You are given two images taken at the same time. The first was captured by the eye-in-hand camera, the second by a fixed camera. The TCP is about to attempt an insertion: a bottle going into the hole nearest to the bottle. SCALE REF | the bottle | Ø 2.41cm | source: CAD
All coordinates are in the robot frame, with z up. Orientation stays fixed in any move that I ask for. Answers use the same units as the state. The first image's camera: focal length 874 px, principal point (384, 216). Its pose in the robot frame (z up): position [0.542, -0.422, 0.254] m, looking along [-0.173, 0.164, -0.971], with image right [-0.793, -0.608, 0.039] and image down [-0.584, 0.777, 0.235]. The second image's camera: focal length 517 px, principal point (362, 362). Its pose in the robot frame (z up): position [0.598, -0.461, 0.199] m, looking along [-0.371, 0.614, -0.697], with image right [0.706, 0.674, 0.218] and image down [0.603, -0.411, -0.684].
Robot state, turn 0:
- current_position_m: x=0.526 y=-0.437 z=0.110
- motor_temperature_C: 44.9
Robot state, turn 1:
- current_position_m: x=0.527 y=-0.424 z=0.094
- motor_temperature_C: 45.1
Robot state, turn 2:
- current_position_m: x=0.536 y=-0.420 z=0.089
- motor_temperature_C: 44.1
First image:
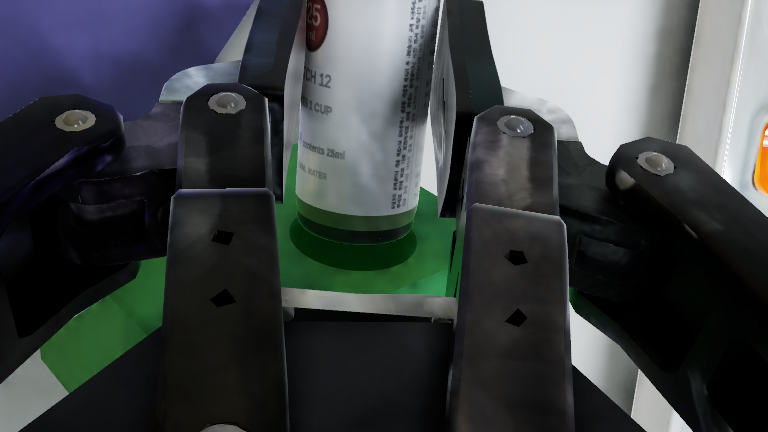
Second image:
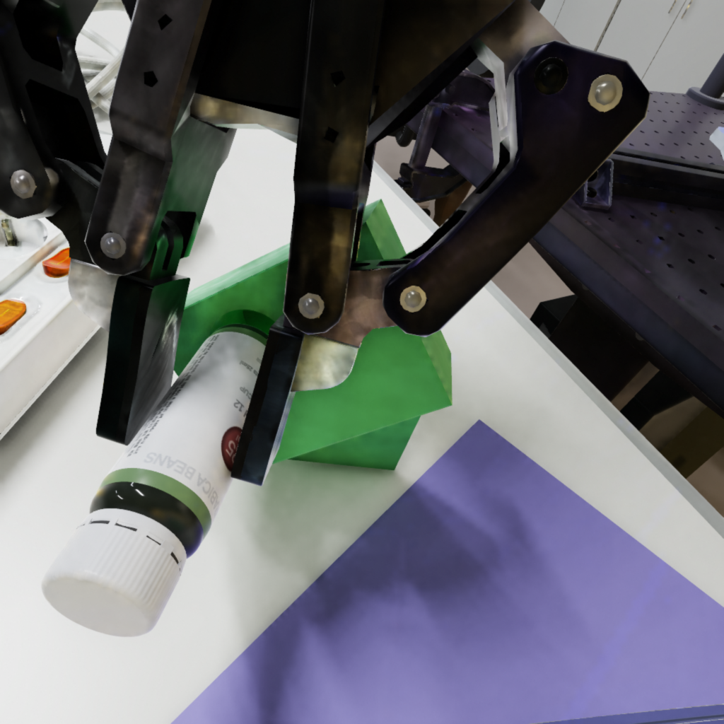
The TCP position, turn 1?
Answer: x=0.527 y=-0.424 z=0.094
